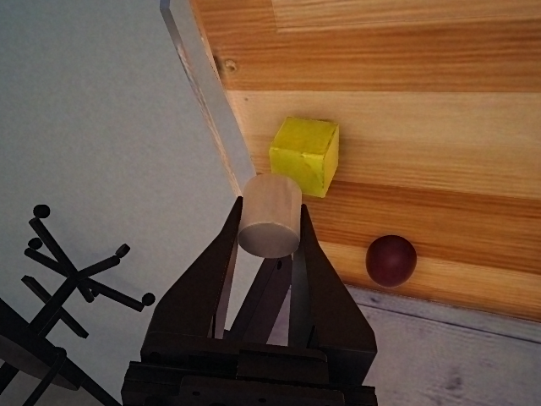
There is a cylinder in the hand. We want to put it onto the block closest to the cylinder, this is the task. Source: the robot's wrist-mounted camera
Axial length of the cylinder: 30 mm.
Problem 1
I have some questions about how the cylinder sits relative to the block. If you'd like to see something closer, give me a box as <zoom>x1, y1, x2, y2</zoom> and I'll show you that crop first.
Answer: <zoom>180, 120, 360, 300</zoom>
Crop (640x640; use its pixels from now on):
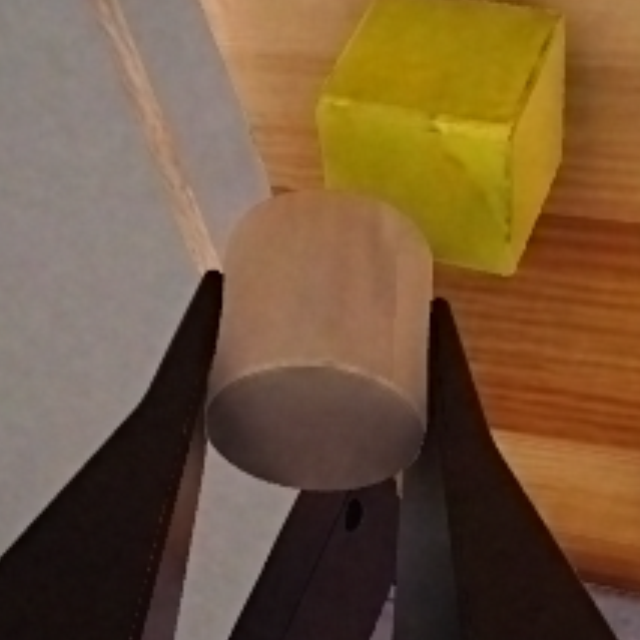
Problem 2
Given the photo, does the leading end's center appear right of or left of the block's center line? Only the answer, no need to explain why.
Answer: left
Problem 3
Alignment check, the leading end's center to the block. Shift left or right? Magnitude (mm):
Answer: right, 6.6 mm
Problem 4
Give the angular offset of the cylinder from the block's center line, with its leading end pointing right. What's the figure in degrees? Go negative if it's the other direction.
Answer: -17
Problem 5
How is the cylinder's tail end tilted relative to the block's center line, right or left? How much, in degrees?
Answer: right, 17 degrees
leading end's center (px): (328, 256)
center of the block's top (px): (413, 193)
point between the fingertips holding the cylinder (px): (330, 318)
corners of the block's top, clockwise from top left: (309, 103), (507, 133), (513, 279), (331, 245)
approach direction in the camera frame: [0.36, -0.69, 0.62]
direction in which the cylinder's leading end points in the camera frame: [0.07, -0.76, 0.64]
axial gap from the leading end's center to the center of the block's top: 16.4 mm
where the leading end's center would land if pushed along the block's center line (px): (369, 180)
